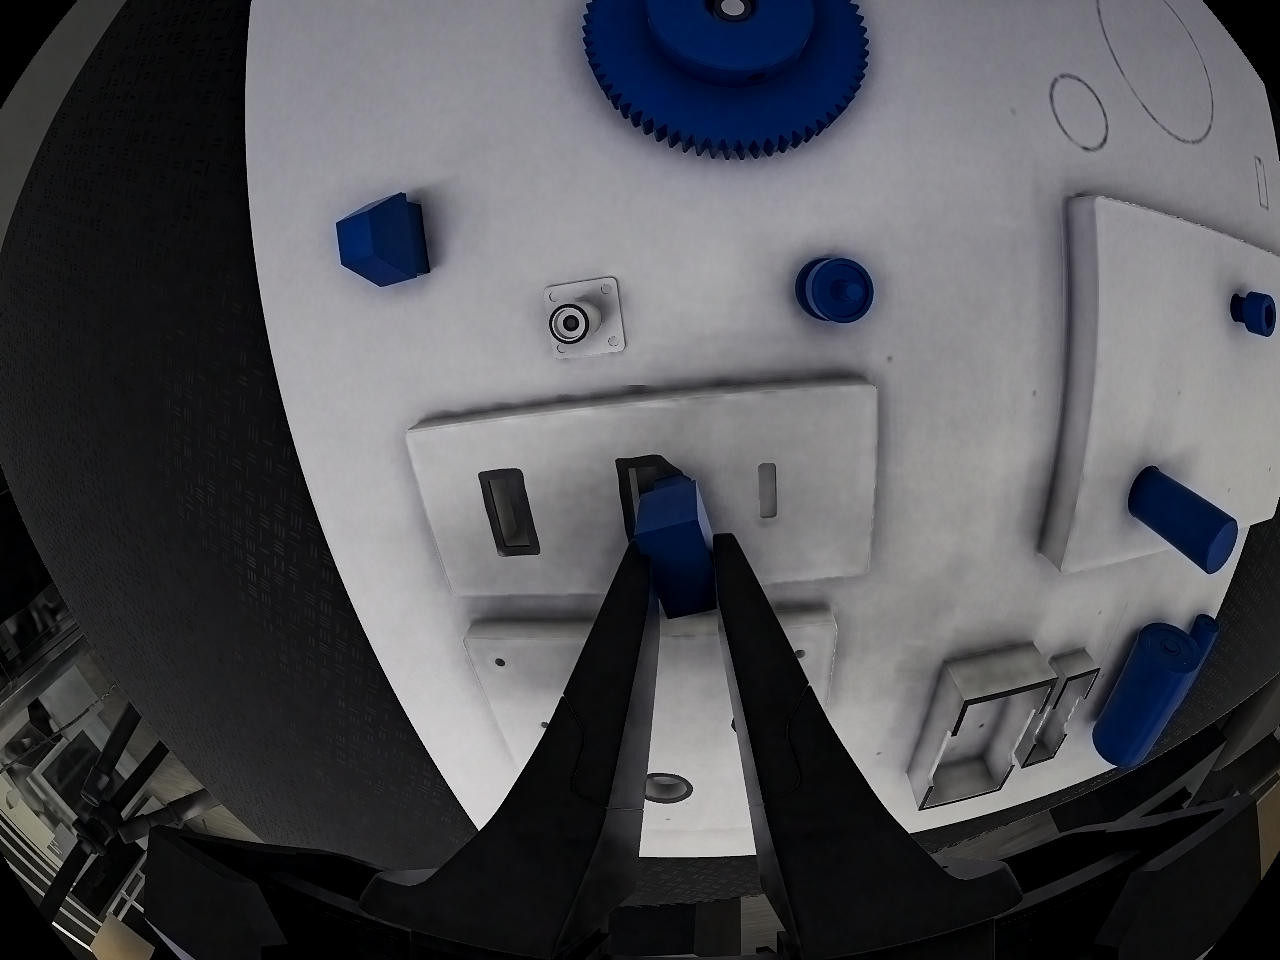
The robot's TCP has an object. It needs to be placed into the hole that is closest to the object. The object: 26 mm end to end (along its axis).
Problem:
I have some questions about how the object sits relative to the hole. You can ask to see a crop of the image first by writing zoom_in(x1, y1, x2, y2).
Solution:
zoom_in(610, 430, 780, 600)
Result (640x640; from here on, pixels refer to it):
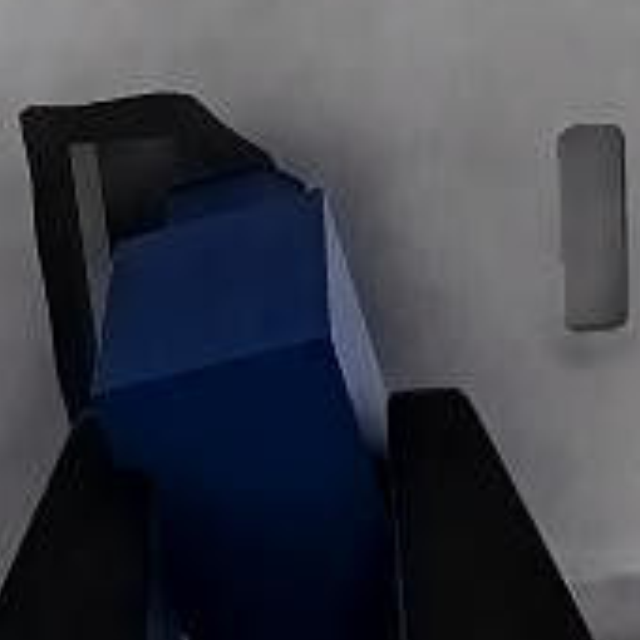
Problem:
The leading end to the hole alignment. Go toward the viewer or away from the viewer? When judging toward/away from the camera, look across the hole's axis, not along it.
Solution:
away
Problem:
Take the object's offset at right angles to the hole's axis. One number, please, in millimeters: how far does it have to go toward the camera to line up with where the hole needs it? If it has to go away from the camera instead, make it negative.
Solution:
-1.2 mm
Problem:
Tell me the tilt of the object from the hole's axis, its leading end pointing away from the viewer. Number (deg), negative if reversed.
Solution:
-3
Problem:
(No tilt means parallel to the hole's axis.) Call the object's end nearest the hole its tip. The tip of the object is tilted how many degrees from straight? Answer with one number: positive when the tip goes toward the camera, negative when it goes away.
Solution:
+3°
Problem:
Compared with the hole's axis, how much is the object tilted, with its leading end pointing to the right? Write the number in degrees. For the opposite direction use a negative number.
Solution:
-2
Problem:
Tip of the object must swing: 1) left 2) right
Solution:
2
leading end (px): (272, 286)
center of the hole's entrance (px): (162, 274)
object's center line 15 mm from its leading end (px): (271, 417)
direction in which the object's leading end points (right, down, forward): [0.07, -0.43, 0.90]
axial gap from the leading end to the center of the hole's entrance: 2.5 mm
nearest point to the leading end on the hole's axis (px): (159, 291)
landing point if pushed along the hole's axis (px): (272, 270)
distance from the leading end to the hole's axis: 7.0 mm
